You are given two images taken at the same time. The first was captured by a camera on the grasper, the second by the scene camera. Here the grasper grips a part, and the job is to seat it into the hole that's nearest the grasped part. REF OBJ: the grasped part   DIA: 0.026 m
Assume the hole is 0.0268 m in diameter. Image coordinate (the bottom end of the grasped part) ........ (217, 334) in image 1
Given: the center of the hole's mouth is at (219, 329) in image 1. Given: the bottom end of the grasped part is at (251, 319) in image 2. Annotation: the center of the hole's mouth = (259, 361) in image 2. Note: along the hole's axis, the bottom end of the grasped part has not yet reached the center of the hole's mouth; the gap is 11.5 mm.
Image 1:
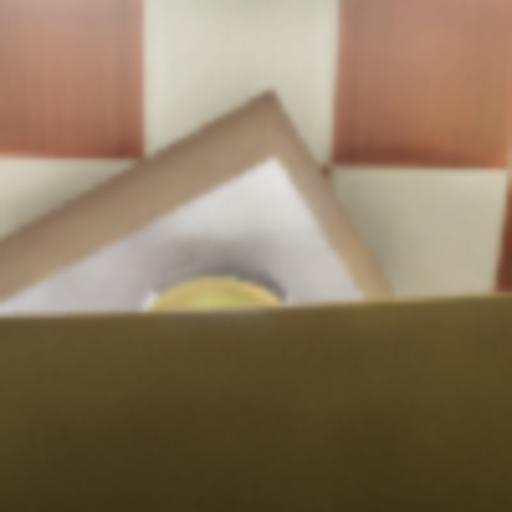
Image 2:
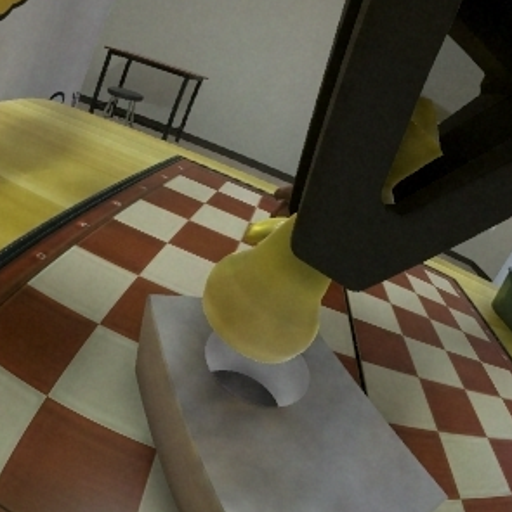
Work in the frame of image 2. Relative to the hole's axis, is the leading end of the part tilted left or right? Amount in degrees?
left, 11°
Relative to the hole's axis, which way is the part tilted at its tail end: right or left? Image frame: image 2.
right
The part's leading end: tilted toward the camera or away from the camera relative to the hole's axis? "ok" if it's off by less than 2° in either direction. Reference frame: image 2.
toward
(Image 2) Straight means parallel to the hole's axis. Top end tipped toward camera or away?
away
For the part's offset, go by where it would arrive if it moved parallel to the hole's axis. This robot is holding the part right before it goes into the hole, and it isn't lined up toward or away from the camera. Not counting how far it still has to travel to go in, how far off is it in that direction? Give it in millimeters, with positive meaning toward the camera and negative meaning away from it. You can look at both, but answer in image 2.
+1 mm
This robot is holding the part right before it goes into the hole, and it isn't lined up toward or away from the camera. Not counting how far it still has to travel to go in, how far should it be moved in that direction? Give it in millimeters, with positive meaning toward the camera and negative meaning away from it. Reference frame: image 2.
-1 mm
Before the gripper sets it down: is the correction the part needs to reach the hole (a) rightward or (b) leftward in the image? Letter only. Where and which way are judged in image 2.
a
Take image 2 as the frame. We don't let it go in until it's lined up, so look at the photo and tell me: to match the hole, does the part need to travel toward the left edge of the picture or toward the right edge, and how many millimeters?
Toward the right edge, 6 mm
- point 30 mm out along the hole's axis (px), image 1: (214, 433)
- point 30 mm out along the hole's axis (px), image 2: (311, 260)
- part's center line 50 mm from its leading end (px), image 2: (406, 129)
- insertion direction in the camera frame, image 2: [-0.44, 0.83, 0.35]
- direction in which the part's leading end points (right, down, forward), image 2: [-0.61, 0.74, 0.29]
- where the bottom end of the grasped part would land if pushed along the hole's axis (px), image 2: (235, 353)
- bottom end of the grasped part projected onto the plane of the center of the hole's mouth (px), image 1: (219, 299)
